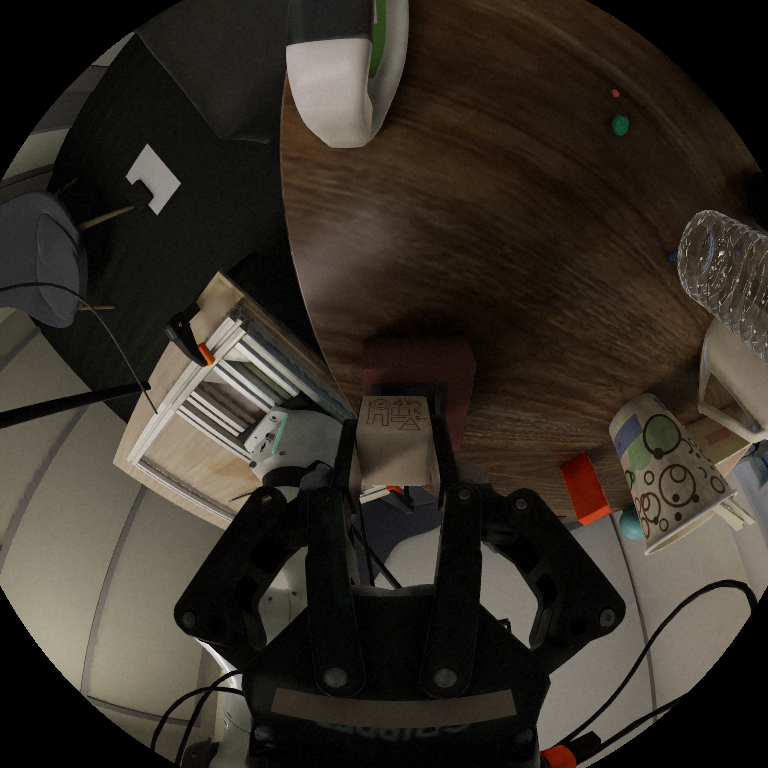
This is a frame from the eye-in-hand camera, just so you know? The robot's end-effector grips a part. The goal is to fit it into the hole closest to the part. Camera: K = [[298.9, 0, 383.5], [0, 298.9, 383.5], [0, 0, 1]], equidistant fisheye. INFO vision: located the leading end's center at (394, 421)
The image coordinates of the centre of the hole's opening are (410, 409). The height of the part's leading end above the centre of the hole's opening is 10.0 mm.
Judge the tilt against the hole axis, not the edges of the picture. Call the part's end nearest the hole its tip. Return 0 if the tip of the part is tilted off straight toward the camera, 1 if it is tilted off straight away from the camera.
1

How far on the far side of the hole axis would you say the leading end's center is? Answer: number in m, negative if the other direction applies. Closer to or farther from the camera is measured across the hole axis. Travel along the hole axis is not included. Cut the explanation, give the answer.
-0.0024

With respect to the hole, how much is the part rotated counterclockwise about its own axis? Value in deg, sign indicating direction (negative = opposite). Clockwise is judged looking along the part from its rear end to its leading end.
-1.1

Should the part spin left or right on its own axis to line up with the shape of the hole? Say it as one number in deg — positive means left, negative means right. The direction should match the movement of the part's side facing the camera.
1.1

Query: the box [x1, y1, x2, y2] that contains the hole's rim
[377, 385, 442, 430]

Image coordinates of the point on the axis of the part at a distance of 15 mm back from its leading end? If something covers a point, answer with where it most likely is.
(394, 439)

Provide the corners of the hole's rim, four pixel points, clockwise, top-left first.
(377, 388), (442, 385), (437, 428), (381, 430)

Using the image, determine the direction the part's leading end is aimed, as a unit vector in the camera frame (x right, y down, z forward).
[0.03, -0.44, 0.90]

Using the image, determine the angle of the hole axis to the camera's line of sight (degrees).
45.6

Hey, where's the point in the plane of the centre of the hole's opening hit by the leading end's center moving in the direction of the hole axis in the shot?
(394, 407)

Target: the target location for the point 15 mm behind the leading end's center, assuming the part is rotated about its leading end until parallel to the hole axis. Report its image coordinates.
(394, 445)
